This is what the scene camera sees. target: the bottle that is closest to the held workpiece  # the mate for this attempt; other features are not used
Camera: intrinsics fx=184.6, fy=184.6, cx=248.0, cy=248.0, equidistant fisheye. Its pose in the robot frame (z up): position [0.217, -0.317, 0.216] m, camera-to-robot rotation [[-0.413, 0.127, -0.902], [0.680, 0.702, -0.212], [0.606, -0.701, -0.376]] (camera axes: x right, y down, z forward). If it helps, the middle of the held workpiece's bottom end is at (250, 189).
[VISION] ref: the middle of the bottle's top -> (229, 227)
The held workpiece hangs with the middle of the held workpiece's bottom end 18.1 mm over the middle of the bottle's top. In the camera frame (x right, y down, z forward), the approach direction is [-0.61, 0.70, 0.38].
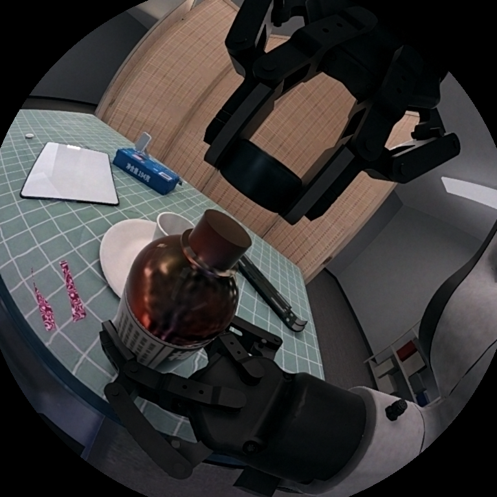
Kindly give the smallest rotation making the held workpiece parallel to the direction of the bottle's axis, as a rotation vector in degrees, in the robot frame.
[0, -4, 0]

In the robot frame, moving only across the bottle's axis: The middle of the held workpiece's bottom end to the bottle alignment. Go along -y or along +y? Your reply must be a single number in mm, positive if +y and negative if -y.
3.2

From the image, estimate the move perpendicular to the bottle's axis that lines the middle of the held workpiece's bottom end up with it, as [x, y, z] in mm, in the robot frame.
[0.9, 3.2, 0.0]

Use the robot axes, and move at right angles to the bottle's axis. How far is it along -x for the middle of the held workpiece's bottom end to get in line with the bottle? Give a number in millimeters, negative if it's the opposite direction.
-0.9

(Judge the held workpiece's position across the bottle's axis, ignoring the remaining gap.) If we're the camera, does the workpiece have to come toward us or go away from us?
toward us

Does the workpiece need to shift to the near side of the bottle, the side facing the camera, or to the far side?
near

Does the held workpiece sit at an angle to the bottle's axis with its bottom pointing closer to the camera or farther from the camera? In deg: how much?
3° farther

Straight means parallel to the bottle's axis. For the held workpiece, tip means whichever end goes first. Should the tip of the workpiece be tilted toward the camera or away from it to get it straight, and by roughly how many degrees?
Toward the camera, 3°

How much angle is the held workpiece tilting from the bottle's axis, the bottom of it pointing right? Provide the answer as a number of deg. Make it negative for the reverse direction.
2
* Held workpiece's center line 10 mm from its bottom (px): (264, 170)
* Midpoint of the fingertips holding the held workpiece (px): (260, 177)
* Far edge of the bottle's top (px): (234, 219)
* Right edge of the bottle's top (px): (252, 244)
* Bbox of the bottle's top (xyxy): [204, 209, 252, 247]
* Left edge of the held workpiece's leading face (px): (220, 169)
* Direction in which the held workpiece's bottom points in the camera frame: [-0.58, 0.69, 0.43]
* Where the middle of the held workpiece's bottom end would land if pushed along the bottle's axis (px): (225, 222)
